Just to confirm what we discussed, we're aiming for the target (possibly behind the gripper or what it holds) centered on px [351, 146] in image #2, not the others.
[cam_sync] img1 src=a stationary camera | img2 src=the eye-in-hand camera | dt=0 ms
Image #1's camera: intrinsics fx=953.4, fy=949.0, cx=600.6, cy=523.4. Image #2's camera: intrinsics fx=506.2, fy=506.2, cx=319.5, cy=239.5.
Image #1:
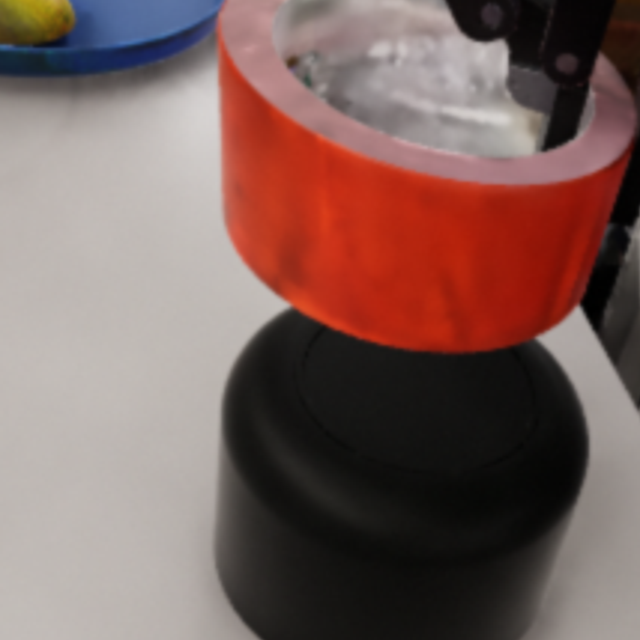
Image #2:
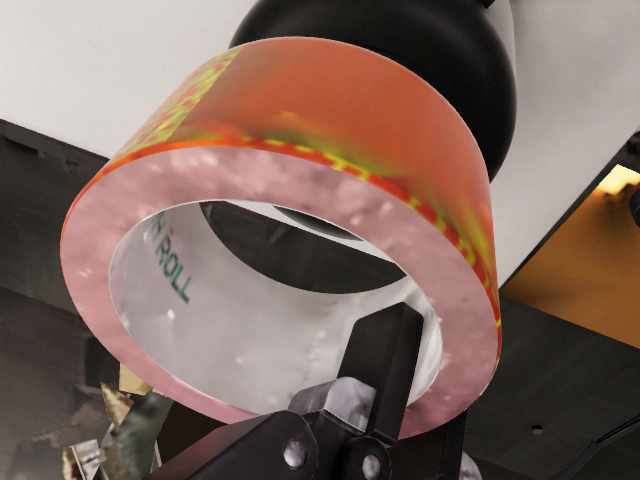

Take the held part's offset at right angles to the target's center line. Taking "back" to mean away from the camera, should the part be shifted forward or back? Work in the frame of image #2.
back
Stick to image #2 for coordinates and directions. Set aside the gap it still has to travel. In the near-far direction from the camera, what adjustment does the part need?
Move it farther from the camera.
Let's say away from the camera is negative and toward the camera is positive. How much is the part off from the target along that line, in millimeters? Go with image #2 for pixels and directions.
+9 mm
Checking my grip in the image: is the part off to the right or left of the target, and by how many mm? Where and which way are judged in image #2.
Left, 6 mm
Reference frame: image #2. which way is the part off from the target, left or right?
left
